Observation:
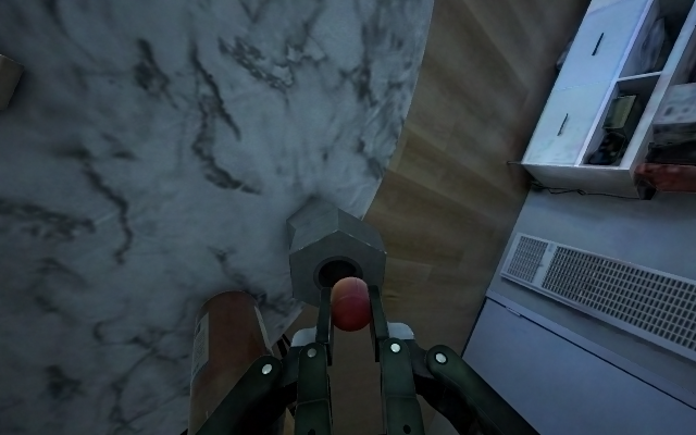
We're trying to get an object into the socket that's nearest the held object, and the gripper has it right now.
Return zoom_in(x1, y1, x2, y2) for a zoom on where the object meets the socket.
zoom_in(290, 240, 410, 360)
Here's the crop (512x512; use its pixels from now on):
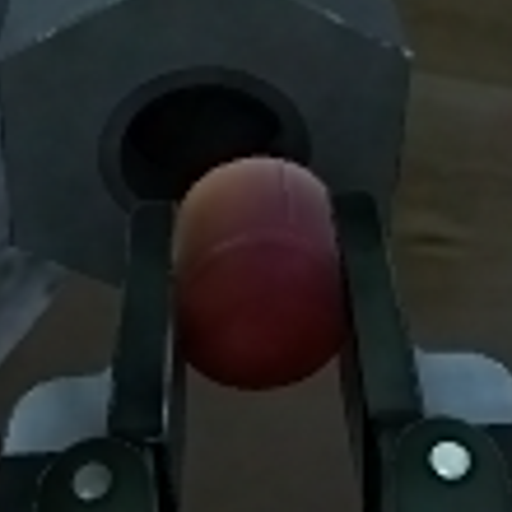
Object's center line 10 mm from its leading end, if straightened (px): [261, 281]
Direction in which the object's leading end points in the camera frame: [-0.05, -0.28, 0.96]

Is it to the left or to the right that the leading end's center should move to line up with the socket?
Left

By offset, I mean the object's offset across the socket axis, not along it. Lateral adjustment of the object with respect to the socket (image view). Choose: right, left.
Left
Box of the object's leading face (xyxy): [173, 156, 338, 300]
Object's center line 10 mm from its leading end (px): [260, 273]
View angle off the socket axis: 39 degrees
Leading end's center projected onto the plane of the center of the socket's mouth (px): [248, 149]
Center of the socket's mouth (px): [204, 155]
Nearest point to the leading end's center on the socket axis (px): [207, 237]
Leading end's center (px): [256, 230]
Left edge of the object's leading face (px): [172, 236]
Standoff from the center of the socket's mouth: 18.7 mm
